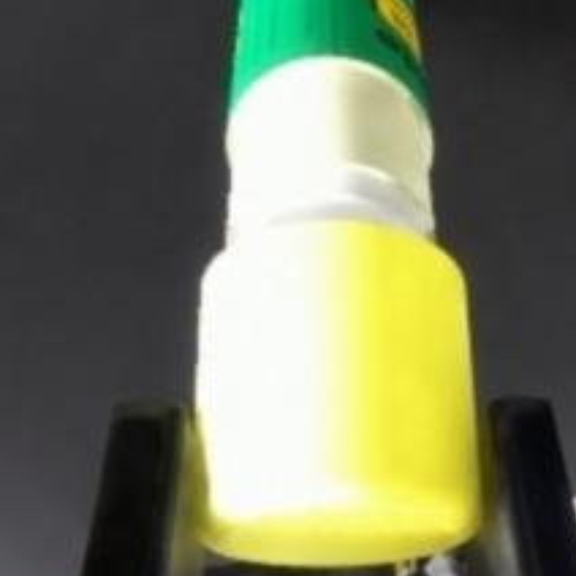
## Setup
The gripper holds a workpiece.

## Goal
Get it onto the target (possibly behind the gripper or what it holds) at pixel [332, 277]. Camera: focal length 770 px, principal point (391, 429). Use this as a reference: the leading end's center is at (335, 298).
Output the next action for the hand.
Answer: Tilt the workpiece's back end 14 degrees nearer to the camera, pivoting on its leading end. Shift the workpiece 3 mm further from the camera. Then push it straight on.

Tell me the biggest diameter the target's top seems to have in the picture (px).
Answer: 200 px

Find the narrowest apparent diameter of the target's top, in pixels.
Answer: 146 px

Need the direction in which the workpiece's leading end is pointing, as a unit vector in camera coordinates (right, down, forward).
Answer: [-0.04, -0.93, 0.36]

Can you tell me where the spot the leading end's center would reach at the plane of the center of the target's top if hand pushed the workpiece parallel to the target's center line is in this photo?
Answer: (334, 260)
